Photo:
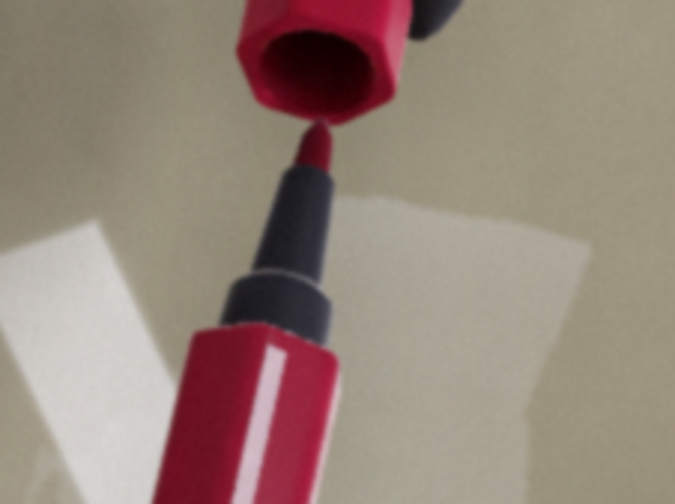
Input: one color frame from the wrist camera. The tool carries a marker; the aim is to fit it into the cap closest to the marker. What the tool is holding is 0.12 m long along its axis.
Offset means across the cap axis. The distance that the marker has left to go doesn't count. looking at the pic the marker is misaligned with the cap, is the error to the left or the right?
to the right
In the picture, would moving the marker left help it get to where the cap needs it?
Yes
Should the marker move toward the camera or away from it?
away
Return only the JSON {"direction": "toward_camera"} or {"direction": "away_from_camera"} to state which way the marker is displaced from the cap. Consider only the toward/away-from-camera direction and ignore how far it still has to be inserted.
{"direction": "toward_camera"}
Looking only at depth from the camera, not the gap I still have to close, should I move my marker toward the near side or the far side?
Toward the far side.
